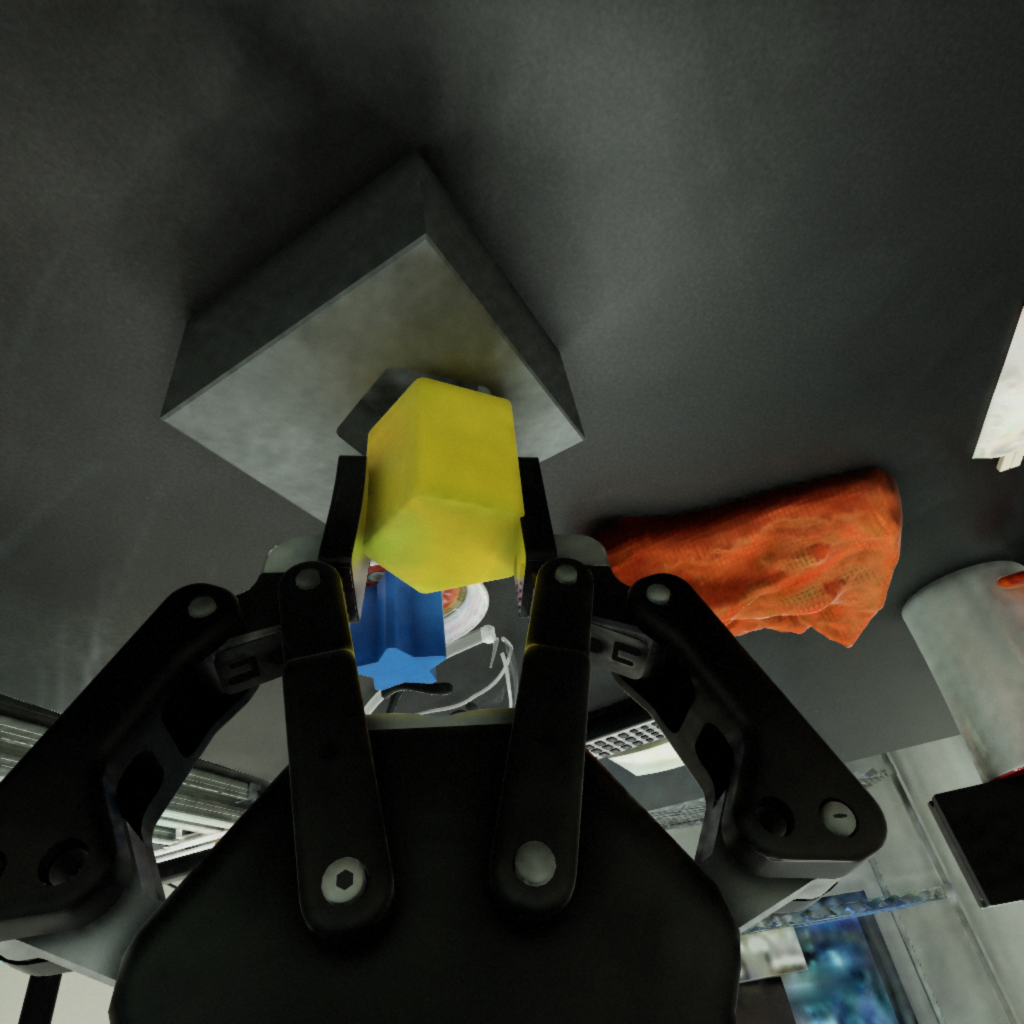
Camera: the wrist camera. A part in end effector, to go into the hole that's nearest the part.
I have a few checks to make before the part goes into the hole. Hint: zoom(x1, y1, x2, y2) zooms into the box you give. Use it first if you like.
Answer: zoom(290, 270, 630, 610)
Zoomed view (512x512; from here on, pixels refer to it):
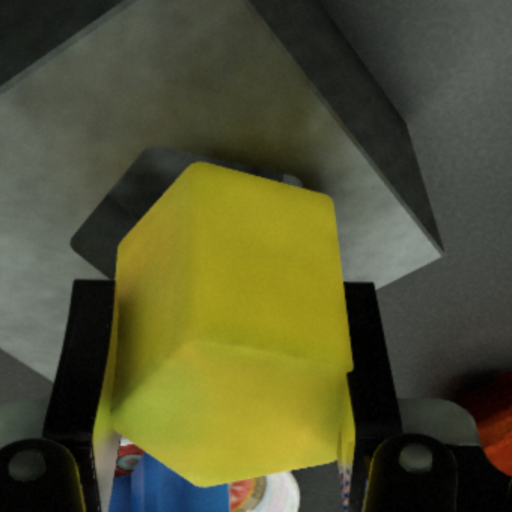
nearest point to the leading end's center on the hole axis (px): (197, 248)
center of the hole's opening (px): (196, 239)

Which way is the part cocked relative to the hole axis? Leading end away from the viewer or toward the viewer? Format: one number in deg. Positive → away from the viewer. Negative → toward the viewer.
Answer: 1
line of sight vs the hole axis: 44 degrees

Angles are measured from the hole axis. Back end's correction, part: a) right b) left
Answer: a

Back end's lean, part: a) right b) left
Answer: b
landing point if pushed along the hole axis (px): (233, 238)
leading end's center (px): (234, 247)
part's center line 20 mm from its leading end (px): (236, 328)

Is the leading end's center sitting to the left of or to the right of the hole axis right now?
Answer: right
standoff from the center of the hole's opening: 0.002 m
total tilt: 4 degrees
